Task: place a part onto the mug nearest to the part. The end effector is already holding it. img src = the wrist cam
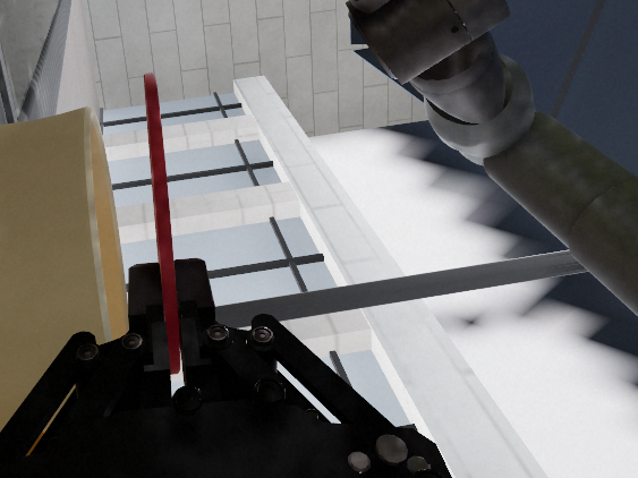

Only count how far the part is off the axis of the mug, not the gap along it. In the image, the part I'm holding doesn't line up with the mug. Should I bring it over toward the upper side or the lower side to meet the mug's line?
lower
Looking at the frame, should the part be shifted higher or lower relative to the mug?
Lower
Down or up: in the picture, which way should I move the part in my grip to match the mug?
down
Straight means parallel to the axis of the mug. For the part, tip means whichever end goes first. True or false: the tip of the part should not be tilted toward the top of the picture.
True
